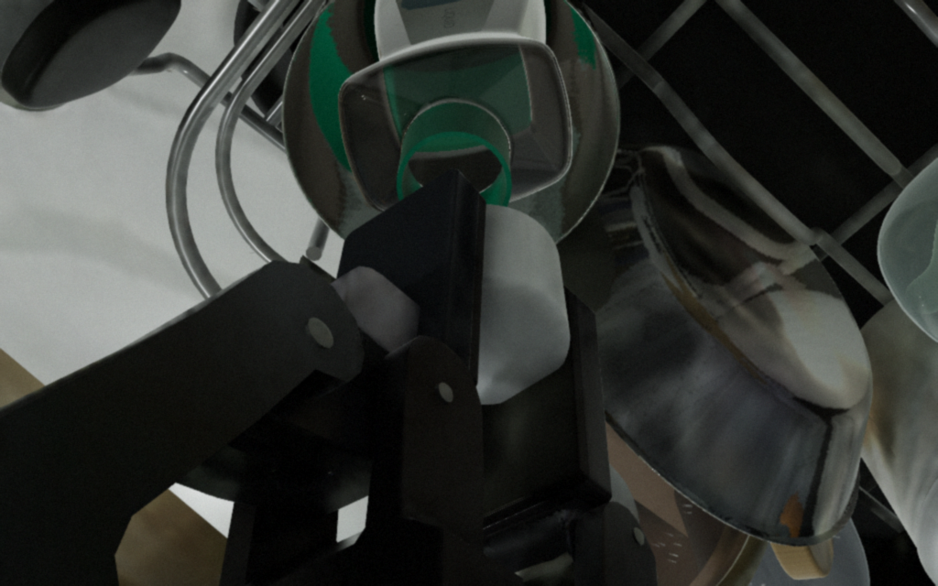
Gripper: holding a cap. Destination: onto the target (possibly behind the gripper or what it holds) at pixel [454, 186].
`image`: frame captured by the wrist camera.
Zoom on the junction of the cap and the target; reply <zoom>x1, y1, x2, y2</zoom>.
<zoom>250, 30, 590, 370</zoom>
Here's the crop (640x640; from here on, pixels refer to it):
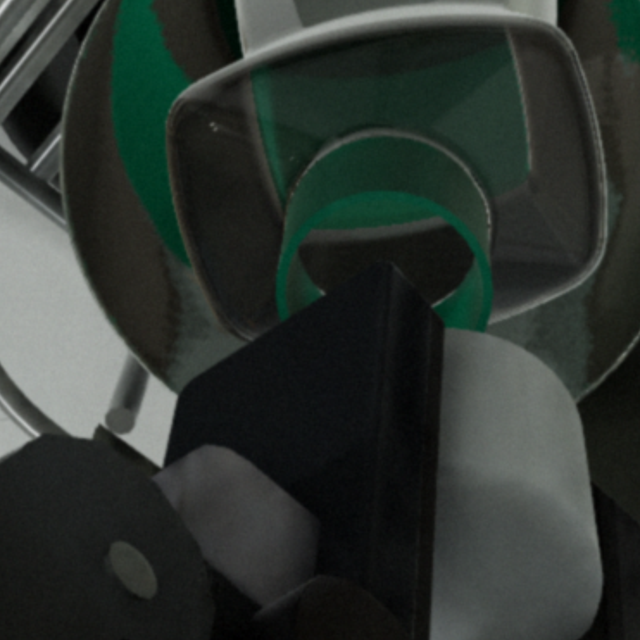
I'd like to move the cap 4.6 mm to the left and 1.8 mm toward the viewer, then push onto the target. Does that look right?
Not yet. Swing the cap's tail end 8° toward the viewer, pivoting on its leading end. Then make that move, and guide it straight on.
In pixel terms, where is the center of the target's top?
(384, 294)
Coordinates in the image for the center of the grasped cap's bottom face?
(438, 449)
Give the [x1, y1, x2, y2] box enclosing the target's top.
[277, 192, 493, 393]
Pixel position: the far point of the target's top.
(385, 393)
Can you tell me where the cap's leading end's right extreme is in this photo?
(583, 447)
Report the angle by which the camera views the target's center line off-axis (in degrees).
23
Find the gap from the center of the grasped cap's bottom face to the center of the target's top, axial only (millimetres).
27.5
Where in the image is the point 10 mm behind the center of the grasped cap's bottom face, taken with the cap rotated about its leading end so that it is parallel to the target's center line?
(440, 510)
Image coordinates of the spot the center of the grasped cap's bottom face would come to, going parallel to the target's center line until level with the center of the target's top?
(434, 312)
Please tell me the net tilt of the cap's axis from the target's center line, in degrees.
8
